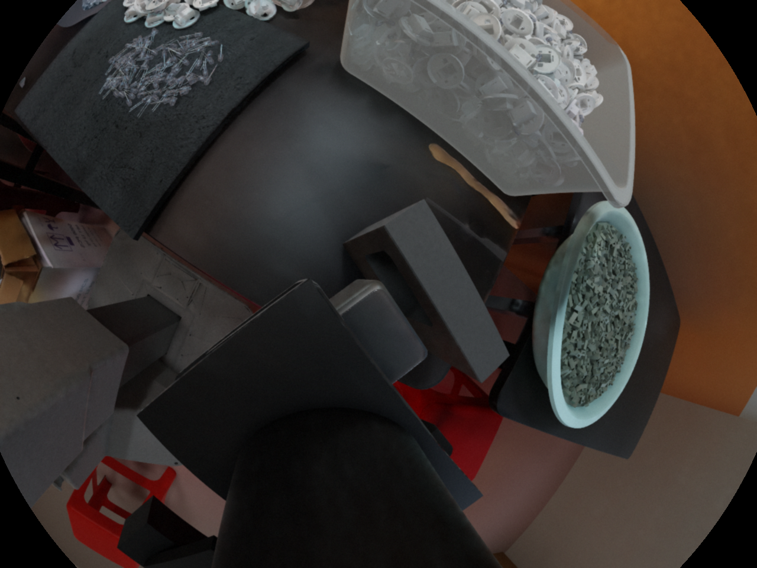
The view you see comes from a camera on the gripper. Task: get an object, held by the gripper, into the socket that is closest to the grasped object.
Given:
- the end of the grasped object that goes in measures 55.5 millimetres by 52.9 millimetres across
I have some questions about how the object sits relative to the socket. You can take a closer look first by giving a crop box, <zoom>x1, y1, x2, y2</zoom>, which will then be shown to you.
<zoom>290, 190, 500, 400</zoom>
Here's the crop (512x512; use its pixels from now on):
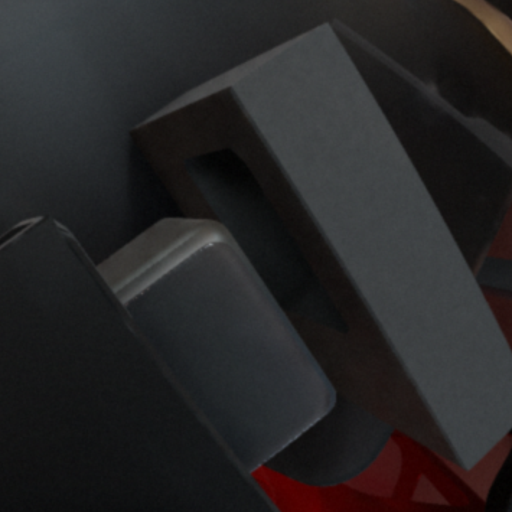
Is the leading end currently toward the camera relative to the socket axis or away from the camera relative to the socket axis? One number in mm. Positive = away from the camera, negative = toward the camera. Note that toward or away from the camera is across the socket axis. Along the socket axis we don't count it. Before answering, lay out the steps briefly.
Leading end at [252, 300], socket at [260, 240]
Gap along the axis ≈ 13.9 mm
Pushed straight in, it lands at [295, 267]
Its miss has a component of 11.3 px toward the camera
Scale that way ≈ 0.96 px/mm
Offset = 11.3 / 0.96 = 11.8 mm
Answer: -11.8
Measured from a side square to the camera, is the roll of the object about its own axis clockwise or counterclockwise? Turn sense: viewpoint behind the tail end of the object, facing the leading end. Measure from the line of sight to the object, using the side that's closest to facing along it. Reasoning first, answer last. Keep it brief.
Across its leading end, its midline runs from [191, 213] to [306, 379]
Square to the camera, that would run from [186, 217] to [318, 384]
So it's rolled about 19° clockwise
Answer: clockwise
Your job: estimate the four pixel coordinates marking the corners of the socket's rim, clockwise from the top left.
[177, 157], [235, 147], [360, 342], [277, 306]
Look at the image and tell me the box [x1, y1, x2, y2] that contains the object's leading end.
[168, 211, 351, 406]
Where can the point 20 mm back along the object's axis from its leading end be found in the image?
[188, 350]
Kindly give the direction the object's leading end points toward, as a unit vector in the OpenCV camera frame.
[0.78, -0.59, 0.21]
